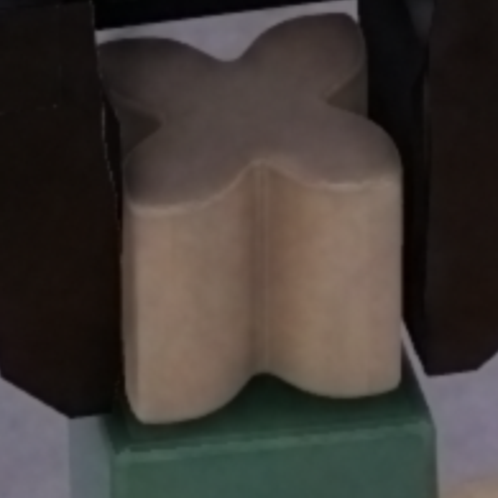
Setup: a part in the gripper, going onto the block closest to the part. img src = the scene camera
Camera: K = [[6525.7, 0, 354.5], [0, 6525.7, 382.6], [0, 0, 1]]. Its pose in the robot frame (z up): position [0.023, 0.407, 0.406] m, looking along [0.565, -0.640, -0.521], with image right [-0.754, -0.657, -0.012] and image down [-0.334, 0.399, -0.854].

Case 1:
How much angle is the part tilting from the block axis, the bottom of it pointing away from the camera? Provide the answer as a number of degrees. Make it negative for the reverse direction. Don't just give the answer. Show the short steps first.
Bottom at (247, 326)
20 mm back along its center line: (245, 151)
If it were straight, that would be at (242, 130)
The difference has a component of 18.5 px nearer to the camera
At about 5.59 px/mm, that's 18.5 / 5.59 = 3.3 mm
Its tail end leans asin(3.3 / 20) = 9° that way, so its bottom points further from the camera
Final answer: 9

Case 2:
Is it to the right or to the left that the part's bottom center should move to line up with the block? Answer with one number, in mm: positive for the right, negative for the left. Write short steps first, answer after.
Bottom at (247, 326), block at (244, 349)
Gap along the axis ≈ 2.4 mm
Pushed straight on, it lands at (247, 349)
Its miss has a component of 3.0 px to the right
Scale that way ≈ 11.18 px/mm
Offset = 3.0 / 11.18 = 0.3 mm
Final answer: -0.3

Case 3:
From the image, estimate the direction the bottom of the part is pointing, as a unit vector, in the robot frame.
[0.12, -0.12, -0.99]

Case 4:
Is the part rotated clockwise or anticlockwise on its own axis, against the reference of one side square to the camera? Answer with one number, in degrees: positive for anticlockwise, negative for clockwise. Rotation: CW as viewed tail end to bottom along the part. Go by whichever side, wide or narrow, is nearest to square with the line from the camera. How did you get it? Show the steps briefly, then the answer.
Across its bottom, its midline runs from (112, 342) to (381, 310)
Square to the camera, that would run from (110, 328) to (384, 324)
So it's rolled about 9° anticlockwise
Final answer: 9

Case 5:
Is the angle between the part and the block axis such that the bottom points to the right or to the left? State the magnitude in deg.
0 deg

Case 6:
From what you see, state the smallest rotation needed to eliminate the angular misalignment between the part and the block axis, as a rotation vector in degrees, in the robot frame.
[7, 7, 0]
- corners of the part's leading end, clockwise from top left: (90, 255), (356, 223), (407, 399), (134, 432)
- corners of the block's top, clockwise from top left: (61, 286), (371, 253), (434, 415), (111, 451)
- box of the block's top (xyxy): [61, 253, 434, 451]
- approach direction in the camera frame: [0.01, 0.85, 0.52]
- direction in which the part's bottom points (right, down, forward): [0.00, 0.76, 0.65]
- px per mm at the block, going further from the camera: 5.8
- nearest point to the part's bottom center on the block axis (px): (244, 326)
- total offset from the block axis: 0.3 mm
